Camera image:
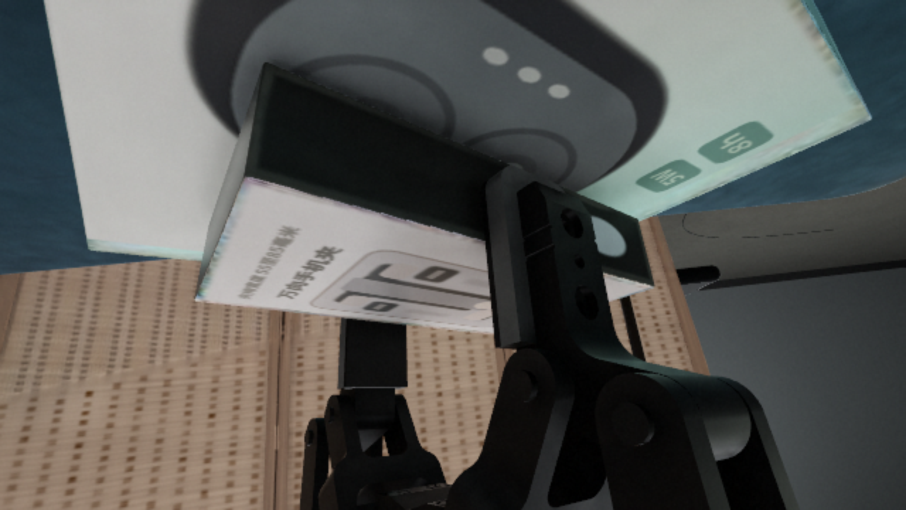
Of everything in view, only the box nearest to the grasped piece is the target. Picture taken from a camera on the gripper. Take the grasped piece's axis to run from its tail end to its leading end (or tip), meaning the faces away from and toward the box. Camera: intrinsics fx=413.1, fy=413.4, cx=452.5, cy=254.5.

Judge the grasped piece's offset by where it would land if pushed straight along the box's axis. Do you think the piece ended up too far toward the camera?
No

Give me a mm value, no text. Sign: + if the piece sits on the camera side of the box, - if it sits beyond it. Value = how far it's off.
-9.0

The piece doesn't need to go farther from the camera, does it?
No, it doesn't.

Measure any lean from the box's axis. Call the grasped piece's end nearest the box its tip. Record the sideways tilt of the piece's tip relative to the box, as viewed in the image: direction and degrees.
Right, 3°

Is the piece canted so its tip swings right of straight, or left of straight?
Right

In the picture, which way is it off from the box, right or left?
left

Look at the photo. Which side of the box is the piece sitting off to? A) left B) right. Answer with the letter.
A

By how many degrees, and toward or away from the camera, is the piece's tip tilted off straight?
3 degrees, away from the camera.
